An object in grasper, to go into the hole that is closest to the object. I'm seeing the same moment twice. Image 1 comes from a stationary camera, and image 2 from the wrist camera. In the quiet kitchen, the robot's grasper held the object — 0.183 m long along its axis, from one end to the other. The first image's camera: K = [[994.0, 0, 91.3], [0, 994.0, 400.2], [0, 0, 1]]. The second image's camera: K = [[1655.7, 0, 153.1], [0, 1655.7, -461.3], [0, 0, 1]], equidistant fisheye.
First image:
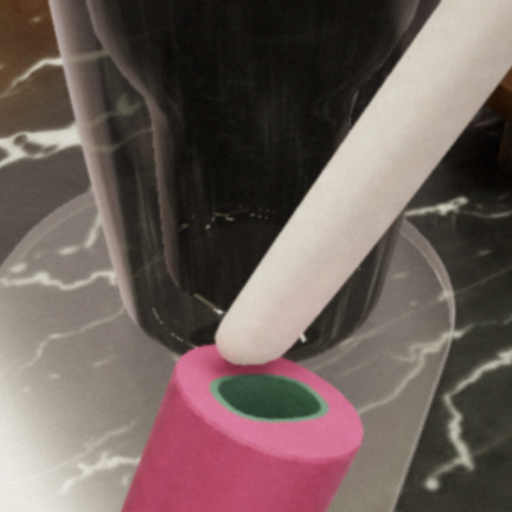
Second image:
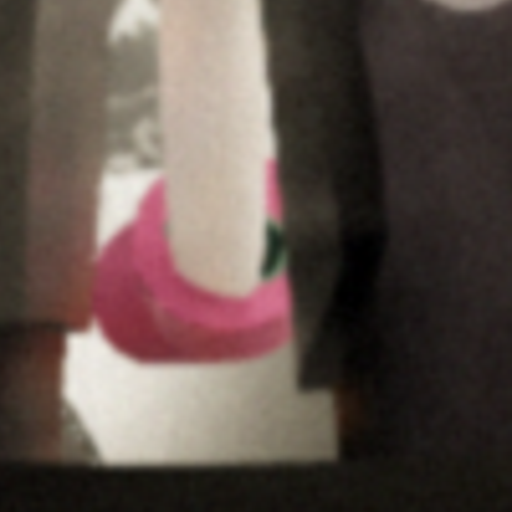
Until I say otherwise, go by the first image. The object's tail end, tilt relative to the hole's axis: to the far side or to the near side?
Near side
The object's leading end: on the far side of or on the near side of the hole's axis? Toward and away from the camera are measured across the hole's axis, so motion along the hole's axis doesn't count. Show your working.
The first image: leading end at (237, 360), hole at (269, 397)
The second image: leading end at (216, 282), hole at (228, 237)
Let g be the gap along the axis, d the offset away from the first image's camera, and s the offset to the right in the first image
s ≈ -6.4 mm
In the first image it looks 3.0 mm out along the axis: 0.89 g + 0.46 d + 0.01 s = 3.0
In the second image it looks -2.1 mm across the axis (right is positive): -0.96 d - 0.27 s = -2.1
Solving: g = 1.4 mm, d = 4.0 mm
=> Far side
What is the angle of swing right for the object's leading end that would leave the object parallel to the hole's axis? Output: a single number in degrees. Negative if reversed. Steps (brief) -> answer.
Leading end at (237, 360)
50 mm back along its center line: (454, 64)
If it were straight, that would be at (377, 19)
The difference has a component of 88.4 px right
At about 8.44 px/mm, that's 88.4 / 8.44 = 10.5 mm
Its tail end leans asin(10.5 / 50) = 12° that way, so its leading end points left
=> 12
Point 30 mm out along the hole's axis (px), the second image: (225, 186)
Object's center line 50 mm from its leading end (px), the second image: (214, 114)
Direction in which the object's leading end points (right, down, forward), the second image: [0.04, 0.77, 0.64]
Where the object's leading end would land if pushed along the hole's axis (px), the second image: (216, 284)
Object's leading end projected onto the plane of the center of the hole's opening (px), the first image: (233, 369)
